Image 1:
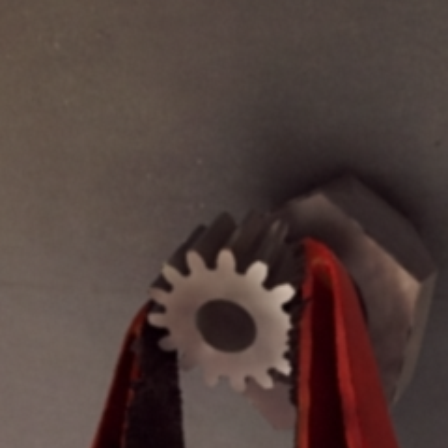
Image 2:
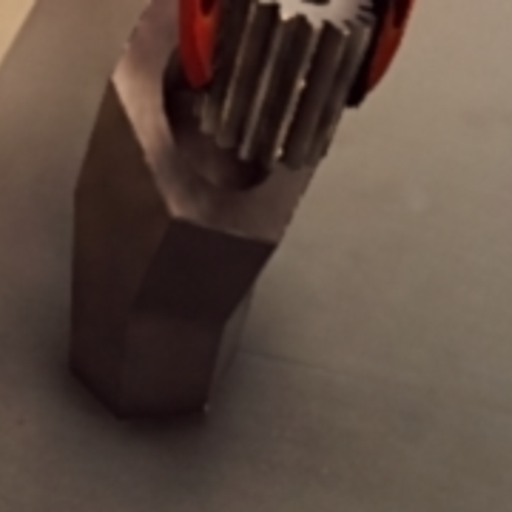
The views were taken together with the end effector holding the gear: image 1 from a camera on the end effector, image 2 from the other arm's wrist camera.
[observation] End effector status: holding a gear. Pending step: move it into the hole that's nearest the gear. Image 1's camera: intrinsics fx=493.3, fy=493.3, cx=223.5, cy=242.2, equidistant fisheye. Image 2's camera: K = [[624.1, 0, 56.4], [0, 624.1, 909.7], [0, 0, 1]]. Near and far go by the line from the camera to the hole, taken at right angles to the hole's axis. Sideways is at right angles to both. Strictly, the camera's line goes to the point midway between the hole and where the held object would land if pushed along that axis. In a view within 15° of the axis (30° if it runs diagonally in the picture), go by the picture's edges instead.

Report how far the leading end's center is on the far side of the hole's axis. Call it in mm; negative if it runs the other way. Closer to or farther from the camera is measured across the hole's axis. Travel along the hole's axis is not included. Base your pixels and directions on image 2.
-11.6

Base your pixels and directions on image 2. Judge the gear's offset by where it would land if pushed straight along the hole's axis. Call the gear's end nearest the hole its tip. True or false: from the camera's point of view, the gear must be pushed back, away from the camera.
True

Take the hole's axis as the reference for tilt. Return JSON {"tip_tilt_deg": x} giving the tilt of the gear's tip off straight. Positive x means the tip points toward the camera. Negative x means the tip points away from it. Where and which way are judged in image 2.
{"tip_tilt_deg": 19}

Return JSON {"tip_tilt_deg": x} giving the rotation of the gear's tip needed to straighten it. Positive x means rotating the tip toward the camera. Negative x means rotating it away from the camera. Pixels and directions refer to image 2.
{"tip_tilt_deg": -19}

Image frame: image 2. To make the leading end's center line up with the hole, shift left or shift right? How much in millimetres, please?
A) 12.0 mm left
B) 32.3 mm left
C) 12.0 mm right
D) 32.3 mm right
A

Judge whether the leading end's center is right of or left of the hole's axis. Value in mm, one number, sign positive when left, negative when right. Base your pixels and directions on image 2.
-12.0

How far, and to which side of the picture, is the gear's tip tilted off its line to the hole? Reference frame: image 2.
16° to the right
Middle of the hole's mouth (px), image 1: [298, 319]
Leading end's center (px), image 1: [251, 278]
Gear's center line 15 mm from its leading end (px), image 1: [236, 305]
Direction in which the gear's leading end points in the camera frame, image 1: [0.30, -0.41, 0.86]
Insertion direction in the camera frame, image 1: [0.54, -0.05, 0.84]
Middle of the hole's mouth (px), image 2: [224, 113]
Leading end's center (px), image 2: [260, 131]
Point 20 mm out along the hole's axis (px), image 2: [262, 33]
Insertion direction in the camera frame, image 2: [-0.29, -0.08, 0.96]
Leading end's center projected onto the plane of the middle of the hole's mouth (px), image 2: [238, 172]
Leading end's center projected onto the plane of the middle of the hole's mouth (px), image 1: [270, 273]

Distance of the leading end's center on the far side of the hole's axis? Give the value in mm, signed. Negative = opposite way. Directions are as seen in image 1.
4.1

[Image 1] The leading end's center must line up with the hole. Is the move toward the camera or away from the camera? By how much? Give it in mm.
Toward, 4.1 mm
